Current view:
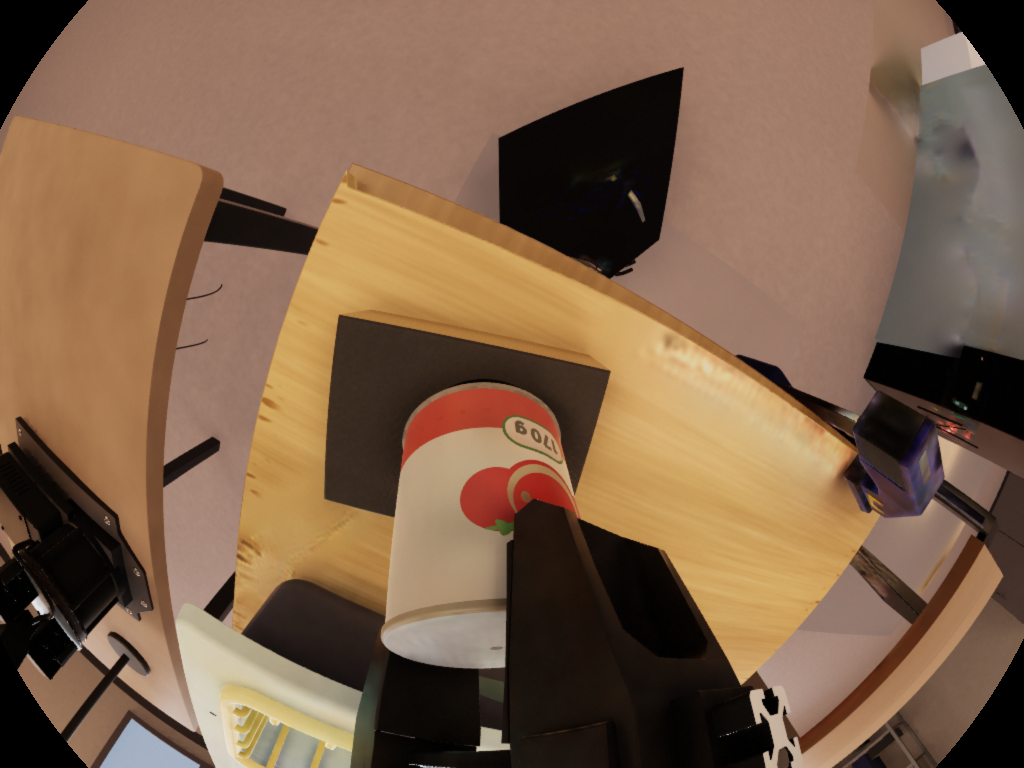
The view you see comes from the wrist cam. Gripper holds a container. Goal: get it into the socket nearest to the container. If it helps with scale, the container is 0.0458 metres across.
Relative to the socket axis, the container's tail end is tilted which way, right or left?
right
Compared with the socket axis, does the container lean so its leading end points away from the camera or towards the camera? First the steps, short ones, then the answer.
If it were straight, the container would be seen about 22° from end-on
It's seen about 46° from end-on
Its tail end leans 46 - 22 = 24° away from the camera, so its leading end points towards the camera
Answer: towards
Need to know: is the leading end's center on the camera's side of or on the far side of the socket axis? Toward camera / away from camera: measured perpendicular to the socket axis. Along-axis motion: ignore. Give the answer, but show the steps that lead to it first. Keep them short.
Leading end at [481, 444], socket at [484, 450]
Gap along the axis ≈ 13.0 mm
Pushed straight in, it lands at [483, 429]
Its miss has a component of 20.5 px towards the camera
Scale that way ≈ 2.86 px/mm
Offset = 20.5 / 2.86 = 7.2 mm
Answer: camera's side
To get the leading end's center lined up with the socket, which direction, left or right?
right
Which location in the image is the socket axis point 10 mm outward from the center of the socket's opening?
[483, 462]
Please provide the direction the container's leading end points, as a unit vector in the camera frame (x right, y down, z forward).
[-0.09, -0.60, 0.80]
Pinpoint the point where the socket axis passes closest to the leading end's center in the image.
[483, 467]
